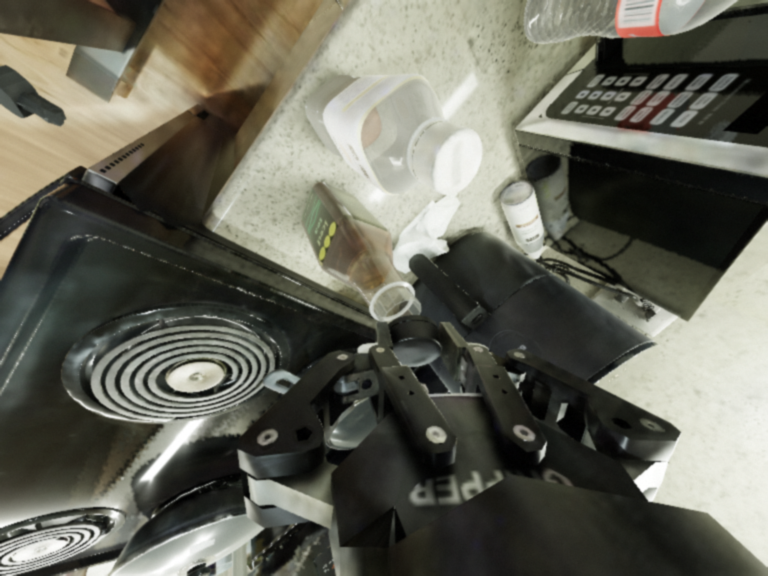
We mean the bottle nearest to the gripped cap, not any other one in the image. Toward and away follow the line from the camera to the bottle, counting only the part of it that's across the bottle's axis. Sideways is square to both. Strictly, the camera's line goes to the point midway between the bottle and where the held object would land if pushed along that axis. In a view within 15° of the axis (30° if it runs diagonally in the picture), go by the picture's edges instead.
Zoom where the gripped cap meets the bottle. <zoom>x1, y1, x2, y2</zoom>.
<zoom>340, 260, 440, 360</zoom>
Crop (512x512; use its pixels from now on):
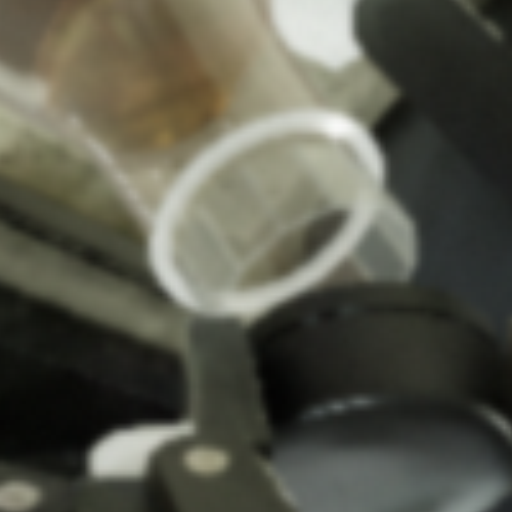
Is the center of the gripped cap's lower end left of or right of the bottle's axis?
left
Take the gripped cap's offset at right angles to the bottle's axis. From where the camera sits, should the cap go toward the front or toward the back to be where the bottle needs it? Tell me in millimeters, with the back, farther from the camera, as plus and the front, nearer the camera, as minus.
-2.1 mm
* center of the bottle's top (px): (319, 289)
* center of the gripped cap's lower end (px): (360, 365)
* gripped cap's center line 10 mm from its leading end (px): (370, 427)
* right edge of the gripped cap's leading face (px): (494, 323)
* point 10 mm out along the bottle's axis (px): (352, 337)
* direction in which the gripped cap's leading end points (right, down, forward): [-0.05, -0.70, 0.71]
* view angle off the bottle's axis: 54°
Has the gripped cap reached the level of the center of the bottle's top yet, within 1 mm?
no
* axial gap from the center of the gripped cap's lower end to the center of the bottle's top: 13.1 mm
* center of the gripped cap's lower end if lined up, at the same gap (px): (363, 353)
